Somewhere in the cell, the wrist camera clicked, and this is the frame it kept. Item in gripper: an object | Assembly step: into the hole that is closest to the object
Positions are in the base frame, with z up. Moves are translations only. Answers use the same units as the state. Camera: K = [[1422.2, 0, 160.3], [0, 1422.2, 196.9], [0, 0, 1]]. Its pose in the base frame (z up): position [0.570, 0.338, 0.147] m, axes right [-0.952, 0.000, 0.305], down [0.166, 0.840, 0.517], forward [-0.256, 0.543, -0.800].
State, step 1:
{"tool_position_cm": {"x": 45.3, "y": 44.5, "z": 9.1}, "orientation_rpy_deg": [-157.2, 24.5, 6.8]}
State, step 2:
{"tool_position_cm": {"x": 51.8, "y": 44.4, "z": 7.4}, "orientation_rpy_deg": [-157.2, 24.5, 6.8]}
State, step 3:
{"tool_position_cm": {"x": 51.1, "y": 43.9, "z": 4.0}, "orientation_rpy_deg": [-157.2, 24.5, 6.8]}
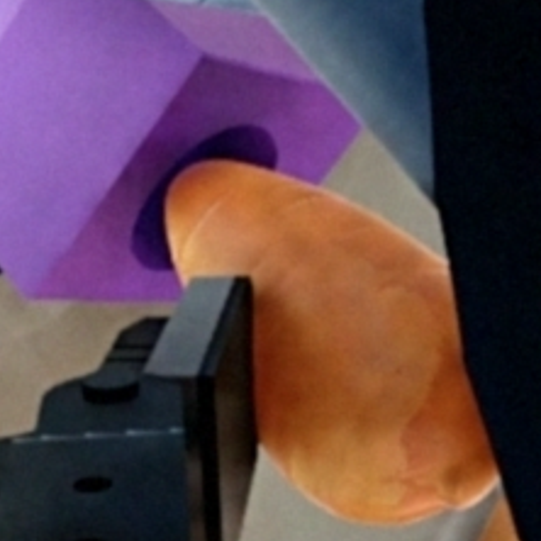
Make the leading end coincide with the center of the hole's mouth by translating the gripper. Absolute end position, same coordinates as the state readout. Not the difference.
{"x": 50.6, "y": 44.7, "z": 3.4}

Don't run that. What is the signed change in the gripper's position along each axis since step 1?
{"x": 5.8, "y": -0.6, "z": -5.1}
